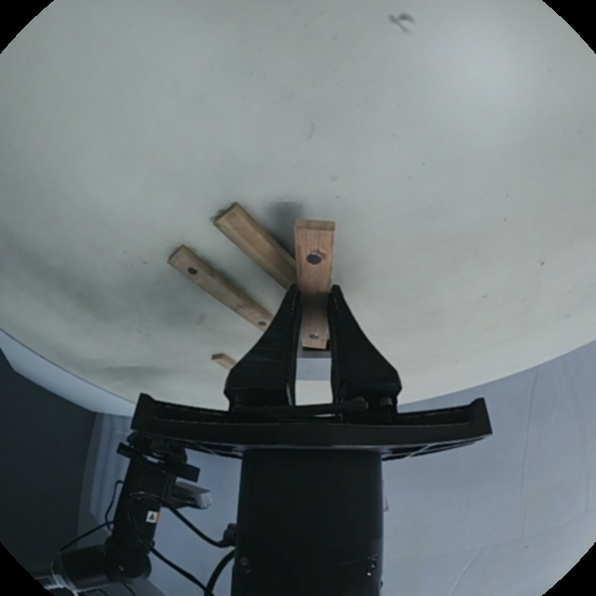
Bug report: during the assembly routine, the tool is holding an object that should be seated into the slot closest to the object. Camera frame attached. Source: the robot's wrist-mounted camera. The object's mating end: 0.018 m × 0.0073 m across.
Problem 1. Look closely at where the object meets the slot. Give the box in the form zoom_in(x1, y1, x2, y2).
zoom_in(270, 270, 370, 370)
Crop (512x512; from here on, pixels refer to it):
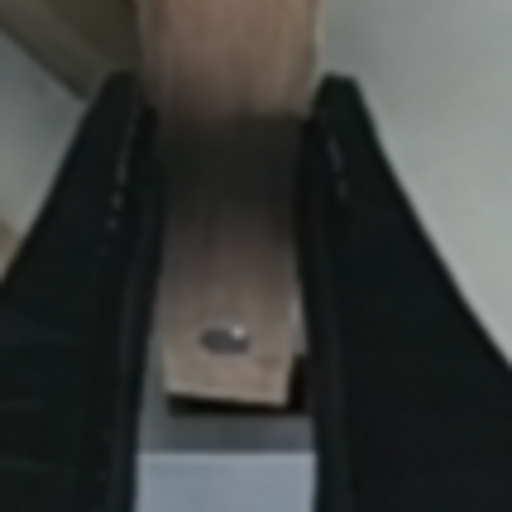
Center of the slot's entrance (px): (248, 385)
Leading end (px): (227, 377)
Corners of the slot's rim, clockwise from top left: (184, 359), (312, 360), (313, 412), (183, 411)
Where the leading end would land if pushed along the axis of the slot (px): (227, 397)
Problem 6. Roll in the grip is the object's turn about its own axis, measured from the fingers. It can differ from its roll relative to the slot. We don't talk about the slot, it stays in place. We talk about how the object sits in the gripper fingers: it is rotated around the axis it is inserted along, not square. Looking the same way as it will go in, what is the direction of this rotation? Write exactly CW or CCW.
CW
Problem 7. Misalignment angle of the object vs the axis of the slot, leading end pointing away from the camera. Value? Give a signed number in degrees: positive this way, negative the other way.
0
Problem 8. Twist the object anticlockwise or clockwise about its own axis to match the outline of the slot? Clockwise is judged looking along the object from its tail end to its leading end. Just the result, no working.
Anticlockwise
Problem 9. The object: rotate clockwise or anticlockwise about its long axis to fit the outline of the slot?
Anticlockwise
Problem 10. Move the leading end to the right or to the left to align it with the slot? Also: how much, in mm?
3.2 mm right
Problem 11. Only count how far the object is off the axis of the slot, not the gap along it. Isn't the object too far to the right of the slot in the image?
No
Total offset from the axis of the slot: 3.9 mm
